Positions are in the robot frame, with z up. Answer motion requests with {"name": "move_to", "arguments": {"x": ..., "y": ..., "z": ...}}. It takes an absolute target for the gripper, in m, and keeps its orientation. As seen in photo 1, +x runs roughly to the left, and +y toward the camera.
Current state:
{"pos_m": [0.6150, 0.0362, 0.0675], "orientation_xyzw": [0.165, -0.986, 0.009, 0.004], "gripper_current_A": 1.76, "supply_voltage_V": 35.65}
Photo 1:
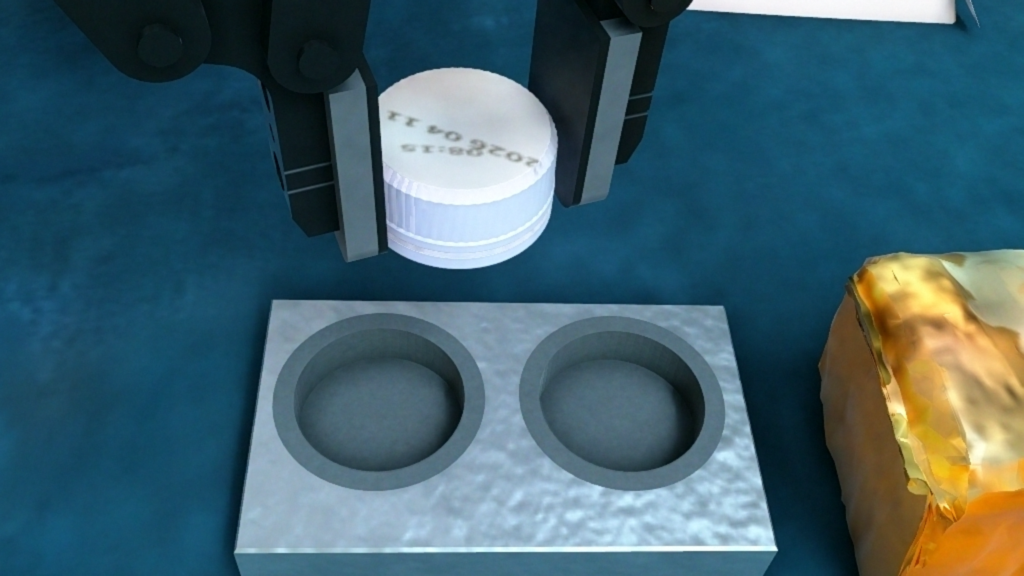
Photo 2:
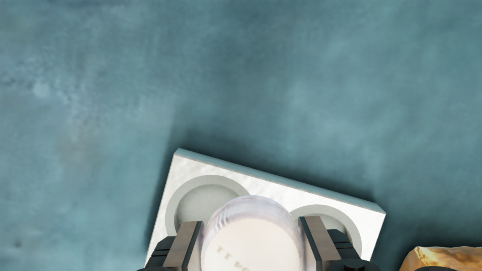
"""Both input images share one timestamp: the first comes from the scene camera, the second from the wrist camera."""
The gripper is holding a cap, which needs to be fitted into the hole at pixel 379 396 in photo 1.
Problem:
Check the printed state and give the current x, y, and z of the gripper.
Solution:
[0.6150, 0.0362, 0.0675]
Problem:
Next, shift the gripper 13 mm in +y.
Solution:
{"name": "move_to", "arguments": {"x": 0.6150, "y": 0.0492, "z": 0.0675}}
